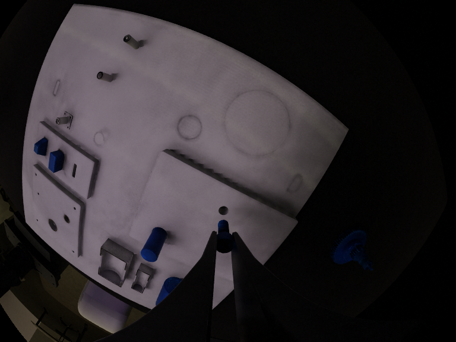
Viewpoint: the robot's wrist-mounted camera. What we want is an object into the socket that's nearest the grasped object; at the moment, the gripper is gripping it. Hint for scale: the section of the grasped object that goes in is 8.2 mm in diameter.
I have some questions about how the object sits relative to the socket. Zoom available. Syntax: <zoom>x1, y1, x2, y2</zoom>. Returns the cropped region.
<zoom>160, 180, 260, 280</zoom>
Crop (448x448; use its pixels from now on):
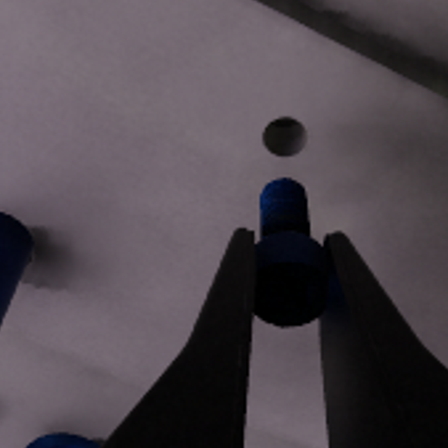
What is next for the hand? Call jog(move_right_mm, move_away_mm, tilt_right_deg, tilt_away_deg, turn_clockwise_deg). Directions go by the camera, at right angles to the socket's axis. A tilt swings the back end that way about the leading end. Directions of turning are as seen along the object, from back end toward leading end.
jog(0.7, 3.4, -1, 1, 0)
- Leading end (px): [283, 196]
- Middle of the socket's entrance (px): [285, 137]
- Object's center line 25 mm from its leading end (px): [287, 282]
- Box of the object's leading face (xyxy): [259, 175, 306, 215]
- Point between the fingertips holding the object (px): [283, 244]
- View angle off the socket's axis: 27.9°
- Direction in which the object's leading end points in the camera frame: [-0.05, -0.26, 0.97]
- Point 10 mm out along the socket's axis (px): [286, 161]
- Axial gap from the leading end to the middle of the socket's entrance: 28.2 mm
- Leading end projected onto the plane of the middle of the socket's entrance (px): [281, 123]
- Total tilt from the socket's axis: 0.9°
